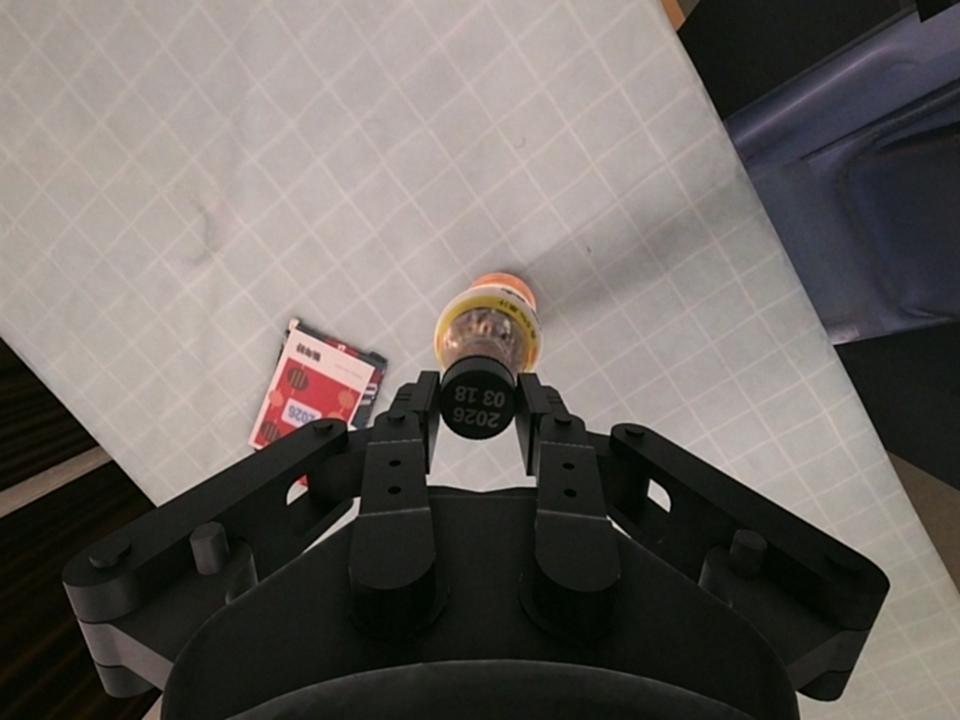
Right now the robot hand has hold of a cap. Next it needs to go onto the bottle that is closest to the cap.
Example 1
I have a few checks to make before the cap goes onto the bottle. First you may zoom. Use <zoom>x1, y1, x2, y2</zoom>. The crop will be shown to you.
<zoom>430, 310, 570, 450</zoom>
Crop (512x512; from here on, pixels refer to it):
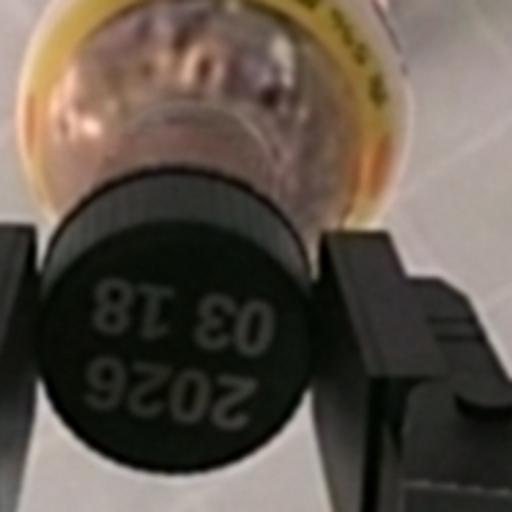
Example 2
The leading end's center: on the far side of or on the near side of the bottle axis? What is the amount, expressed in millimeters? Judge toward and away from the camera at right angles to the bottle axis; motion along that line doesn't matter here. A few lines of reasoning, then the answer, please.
Leading end at [176, 290], bottle at [178, 221]
Gap along the axis ≈ 33.6 mm
Pushed straight on, it lands at [200, 206]
Its miss has a component of 20.9 px to the near side
Scale that way ≈ 7.22 px/mm
Offset = 20.9 / 7.22 = 2.9 mm
So: near side, 2.9 mm
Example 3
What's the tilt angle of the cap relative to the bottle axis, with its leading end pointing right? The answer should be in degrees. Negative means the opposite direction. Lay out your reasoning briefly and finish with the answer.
Leading end at [176, 290]
10 mm back along its center line: [176, 328]
If it were straight, that would be at [167, 322]
The difference has a component of 10.7 px right
At about 9.57 px/mm, that's 10.7 / 9.57 = 1.1 mm
Its back end leans asin(1.1 / 10) = 6° that way, so its leading end points left
So: -6
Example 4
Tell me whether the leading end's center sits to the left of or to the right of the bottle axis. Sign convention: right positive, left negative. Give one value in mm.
2.2
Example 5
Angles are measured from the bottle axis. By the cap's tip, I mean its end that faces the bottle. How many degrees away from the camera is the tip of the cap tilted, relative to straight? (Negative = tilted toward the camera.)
-2°
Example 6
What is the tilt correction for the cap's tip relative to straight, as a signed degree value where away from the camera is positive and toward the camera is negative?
+2°
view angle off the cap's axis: 23°
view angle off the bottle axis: 18°
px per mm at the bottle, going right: 7.5
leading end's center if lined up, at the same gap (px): [149, 308]
